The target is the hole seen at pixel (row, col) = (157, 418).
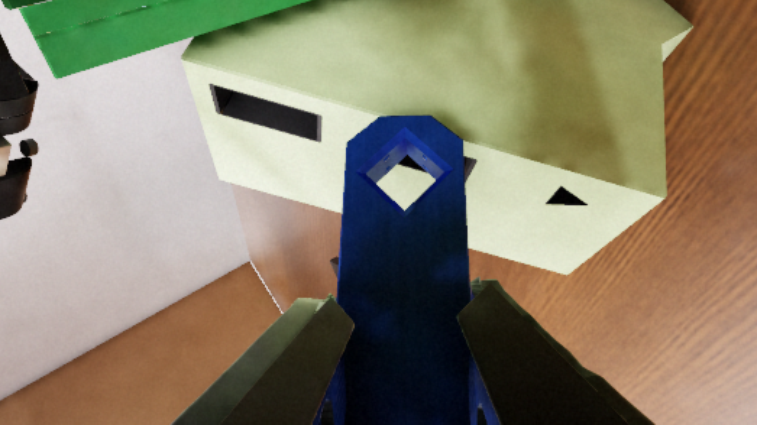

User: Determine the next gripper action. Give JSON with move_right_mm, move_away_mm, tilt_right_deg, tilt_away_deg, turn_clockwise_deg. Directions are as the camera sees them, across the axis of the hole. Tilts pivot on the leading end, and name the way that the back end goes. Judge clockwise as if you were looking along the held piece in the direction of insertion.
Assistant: {"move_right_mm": 3.5, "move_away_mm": 12.5, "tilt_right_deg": -14, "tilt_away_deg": -5, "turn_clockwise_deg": 10}
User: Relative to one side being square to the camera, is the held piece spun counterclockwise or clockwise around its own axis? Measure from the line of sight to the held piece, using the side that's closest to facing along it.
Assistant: Counterclockwise
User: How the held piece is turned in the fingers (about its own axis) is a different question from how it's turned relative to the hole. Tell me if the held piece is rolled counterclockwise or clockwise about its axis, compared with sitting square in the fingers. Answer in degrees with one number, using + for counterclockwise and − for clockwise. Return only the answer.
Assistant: 2
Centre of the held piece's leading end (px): (406, 126)
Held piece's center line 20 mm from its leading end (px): (405, 247)
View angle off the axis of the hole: 60 degrees
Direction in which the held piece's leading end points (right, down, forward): [-0.04, -0.88, 0.48]
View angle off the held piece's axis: 63 degrees
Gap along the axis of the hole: 2 mm
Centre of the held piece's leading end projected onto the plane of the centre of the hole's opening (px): (409, 116)
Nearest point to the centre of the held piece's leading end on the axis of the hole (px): (416, 167)
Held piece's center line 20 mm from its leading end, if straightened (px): (372, 239)
